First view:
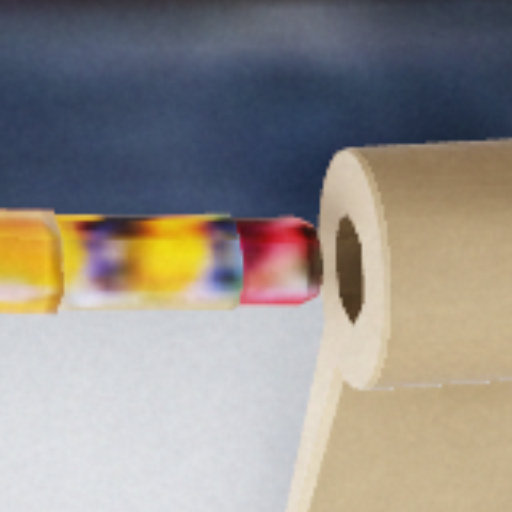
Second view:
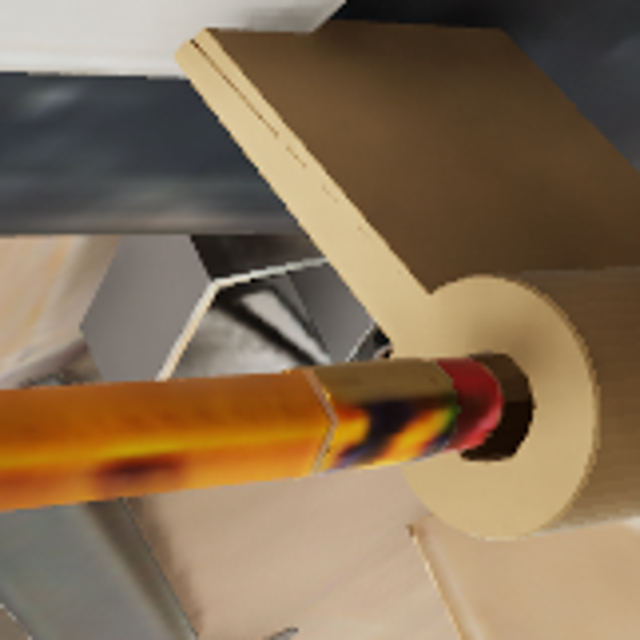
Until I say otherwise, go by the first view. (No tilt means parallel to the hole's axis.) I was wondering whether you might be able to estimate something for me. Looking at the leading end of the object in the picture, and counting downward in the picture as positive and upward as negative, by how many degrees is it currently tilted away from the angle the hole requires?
+4.2°
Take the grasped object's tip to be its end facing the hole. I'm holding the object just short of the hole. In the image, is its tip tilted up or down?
Down
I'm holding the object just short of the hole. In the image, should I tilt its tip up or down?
Up
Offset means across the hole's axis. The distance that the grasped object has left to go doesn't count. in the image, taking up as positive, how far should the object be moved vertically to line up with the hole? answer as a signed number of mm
-0.8 mm
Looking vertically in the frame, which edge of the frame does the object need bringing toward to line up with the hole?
The bottom edge
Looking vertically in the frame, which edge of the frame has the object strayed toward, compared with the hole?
The top edge
